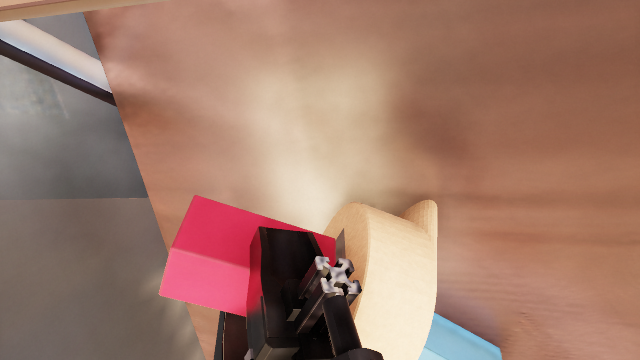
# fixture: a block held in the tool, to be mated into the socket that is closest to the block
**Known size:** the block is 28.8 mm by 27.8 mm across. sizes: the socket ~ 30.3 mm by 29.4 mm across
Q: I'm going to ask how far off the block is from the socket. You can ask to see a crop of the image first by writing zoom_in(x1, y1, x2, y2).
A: zoom_in(130, 90, 400, 360)
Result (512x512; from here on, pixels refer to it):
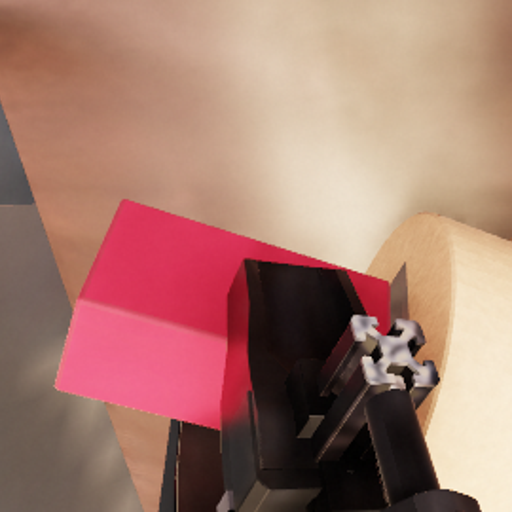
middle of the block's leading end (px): (365, 369)
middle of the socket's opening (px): (373, 365)
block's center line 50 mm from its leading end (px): (138, 305)
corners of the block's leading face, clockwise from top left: (391, 281), (394, 387), (337, 461), (342, 355)
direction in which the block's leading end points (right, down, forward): [0.92, 0.32, 0.23]
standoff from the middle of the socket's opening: 4.2 mm
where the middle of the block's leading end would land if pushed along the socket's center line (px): (382, 375)
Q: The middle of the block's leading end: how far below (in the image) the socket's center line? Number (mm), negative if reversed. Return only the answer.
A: 1.5
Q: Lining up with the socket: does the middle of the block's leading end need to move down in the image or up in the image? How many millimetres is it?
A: up, 1.5 mm
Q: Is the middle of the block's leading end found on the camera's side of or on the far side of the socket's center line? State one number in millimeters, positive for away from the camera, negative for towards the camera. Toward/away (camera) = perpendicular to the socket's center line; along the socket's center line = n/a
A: -7.7
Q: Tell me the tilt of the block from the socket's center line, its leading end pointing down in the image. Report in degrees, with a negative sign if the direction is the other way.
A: -1
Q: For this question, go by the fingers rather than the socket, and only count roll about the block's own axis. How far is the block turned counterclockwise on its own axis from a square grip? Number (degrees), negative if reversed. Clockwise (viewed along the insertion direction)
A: -2
